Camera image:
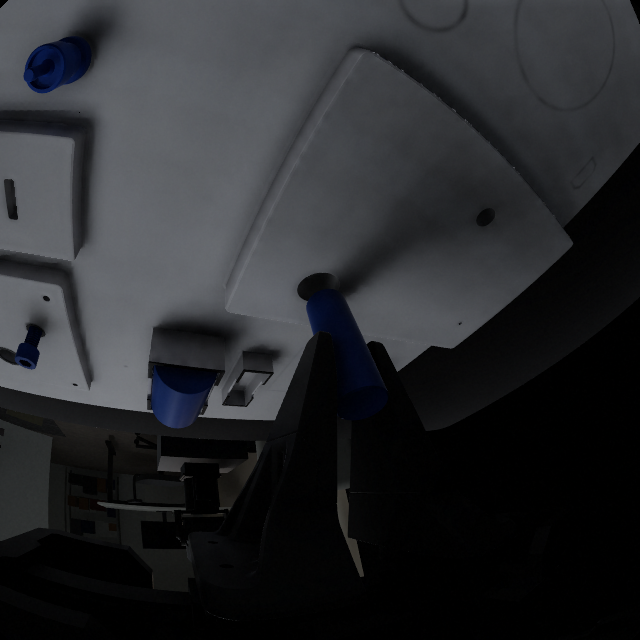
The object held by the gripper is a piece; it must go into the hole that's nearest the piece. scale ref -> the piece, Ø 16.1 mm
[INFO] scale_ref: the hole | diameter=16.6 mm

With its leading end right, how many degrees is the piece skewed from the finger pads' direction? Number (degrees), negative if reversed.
0
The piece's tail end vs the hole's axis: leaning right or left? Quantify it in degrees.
right, 4°
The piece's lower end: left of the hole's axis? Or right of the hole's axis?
right
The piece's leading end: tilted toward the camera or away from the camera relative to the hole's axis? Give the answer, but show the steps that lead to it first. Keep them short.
If it were straight, the piece would be seen about 53° from end-on
It's seen about 38° from end-on
Its tail end leans 53 - 38 = 15° toward the camera, so its leading end points away from the camera
Final answer: away
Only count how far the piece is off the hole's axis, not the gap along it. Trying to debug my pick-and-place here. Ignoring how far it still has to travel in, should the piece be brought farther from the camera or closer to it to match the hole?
Closer
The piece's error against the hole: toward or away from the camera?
Away
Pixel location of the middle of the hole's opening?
(318, 288)
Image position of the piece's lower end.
(325, 305)
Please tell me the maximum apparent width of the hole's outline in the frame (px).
42 px
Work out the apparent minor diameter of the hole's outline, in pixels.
28 px
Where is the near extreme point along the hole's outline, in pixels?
(315, 273)
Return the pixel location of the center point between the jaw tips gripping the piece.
(339, 341)
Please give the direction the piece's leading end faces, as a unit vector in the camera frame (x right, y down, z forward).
[-0.20, -0.61, 0.77]
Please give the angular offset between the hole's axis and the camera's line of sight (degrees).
49°
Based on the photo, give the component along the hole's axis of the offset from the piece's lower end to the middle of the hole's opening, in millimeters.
4.8 mm
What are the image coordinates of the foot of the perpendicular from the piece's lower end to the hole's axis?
(321, 297)
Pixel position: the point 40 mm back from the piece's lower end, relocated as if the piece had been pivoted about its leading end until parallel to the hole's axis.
(349, 398)
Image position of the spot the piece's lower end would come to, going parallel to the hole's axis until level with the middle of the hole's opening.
(323, 296)
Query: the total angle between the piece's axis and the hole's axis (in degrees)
16°
